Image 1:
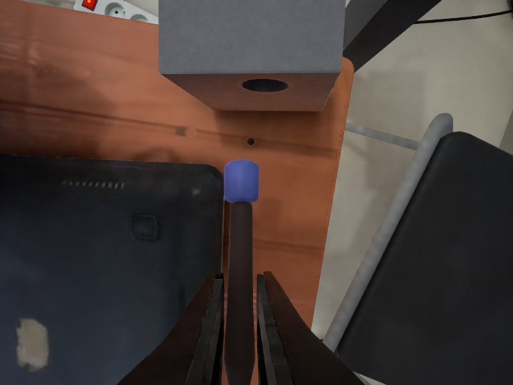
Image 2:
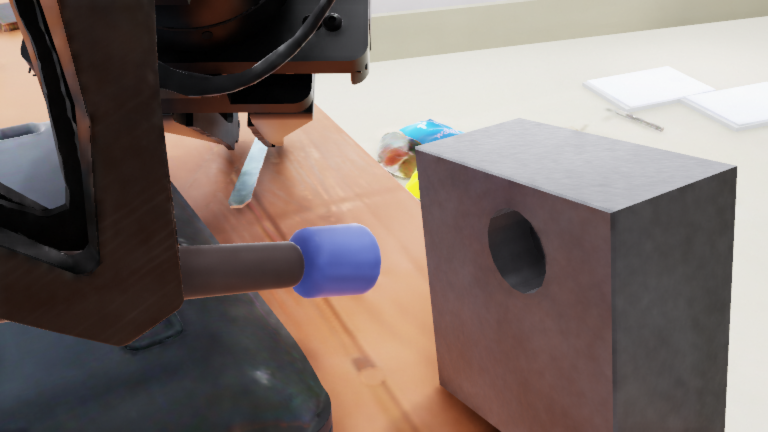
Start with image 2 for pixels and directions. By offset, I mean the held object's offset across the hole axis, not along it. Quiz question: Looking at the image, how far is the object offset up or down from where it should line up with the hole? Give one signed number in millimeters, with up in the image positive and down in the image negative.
+8 mm
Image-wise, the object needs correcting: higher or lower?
Lower
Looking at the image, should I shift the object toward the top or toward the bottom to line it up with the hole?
Shift it toward the bottom of the image.
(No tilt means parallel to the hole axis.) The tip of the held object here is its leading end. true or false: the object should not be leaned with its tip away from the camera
true
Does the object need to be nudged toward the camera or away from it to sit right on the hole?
Toward it
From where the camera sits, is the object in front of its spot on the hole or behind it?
behind
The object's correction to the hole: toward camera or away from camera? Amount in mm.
Toward camera, 3 mm.
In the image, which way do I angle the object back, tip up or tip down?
Tip up
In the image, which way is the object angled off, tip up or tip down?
Tip down
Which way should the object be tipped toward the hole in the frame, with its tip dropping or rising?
rising
